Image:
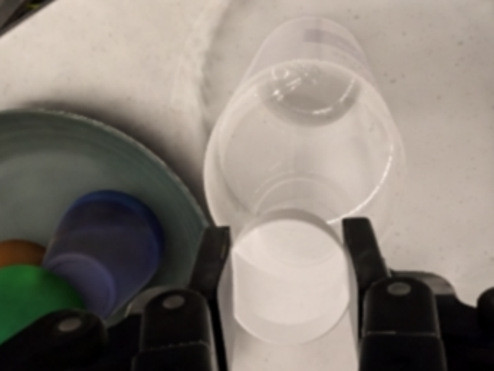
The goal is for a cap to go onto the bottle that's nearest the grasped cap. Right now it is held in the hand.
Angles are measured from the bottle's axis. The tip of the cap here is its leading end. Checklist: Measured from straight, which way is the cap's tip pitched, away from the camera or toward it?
The tip is pitched 13° away from the camera.
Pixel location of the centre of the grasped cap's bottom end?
(288,266)
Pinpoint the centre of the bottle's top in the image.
(300,227)
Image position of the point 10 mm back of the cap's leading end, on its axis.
(288,275)
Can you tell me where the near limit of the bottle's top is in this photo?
(305,172)
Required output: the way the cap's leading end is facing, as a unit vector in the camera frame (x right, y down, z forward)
[0.06, -0.07, 1.00]
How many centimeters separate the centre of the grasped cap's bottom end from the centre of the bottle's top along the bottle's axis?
2.7 cm
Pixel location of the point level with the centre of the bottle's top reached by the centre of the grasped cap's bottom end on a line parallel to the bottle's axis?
(292,226)
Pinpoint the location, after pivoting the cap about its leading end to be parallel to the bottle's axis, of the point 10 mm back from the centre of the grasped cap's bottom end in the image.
(286,284)
